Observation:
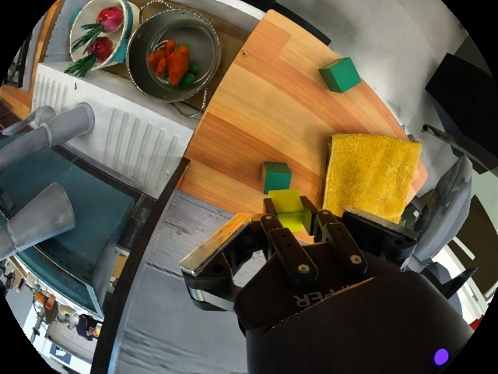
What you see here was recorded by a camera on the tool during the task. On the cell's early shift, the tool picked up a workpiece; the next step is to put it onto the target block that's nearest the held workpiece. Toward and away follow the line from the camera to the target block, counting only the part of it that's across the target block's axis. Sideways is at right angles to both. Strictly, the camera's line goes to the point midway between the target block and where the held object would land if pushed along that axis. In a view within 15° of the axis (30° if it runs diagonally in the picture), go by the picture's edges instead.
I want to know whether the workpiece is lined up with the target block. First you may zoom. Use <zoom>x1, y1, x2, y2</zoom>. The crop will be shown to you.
<zoom>220, 150, 320, 250</zoom>
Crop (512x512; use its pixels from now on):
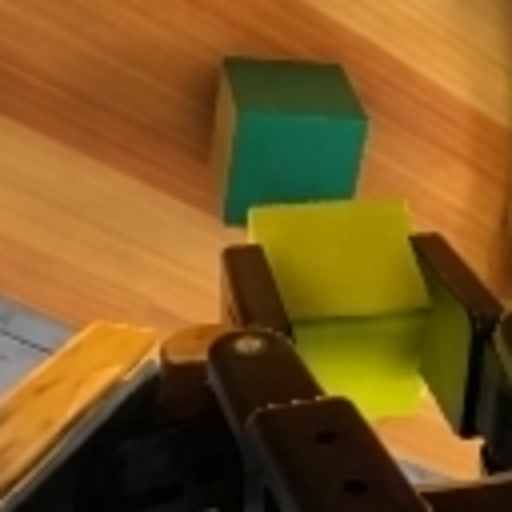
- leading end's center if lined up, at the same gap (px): (320, 250)

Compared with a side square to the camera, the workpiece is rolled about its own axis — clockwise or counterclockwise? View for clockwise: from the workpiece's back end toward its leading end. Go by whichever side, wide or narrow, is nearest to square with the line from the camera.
clockwise
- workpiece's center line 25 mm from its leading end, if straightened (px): (350, 342)
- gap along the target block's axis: 28 mm

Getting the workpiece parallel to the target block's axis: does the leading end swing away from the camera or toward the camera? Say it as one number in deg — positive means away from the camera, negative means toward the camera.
6

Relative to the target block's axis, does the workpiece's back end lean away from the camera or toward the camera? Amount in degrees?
away, 6°
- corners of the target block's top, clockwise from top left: (237, 111), (372, 118), (348, 232), (221, 228)

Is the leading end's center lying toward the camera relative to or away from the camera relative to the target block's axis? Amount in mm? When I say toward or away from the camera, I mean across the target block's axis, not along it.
away, 2 mm

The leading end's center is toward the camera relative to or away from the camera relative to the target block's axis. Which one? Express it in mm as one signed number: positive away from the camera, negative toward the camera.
2
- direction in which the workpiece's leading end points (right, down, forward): [-0.03, -0.63, 0.78]
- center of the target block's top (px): (295, 174)
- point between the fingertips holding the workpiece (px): (332, 280)

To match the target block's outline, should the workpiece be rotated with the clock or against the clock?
with

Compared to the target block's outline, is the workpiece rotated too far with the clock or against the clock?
against
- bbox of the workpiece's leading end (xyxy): [248, 195, 403, 314]
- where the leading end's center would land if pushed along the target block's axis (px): (297, 181)
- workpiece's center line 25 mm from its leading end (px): (345, 354)
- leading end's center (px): (323, 257)

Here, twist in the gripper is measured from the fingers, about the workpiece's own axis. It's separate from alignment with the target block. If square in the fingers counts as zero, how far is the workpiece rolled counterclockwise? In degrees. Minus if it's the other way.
2
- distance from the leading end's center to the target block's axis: 2 mm
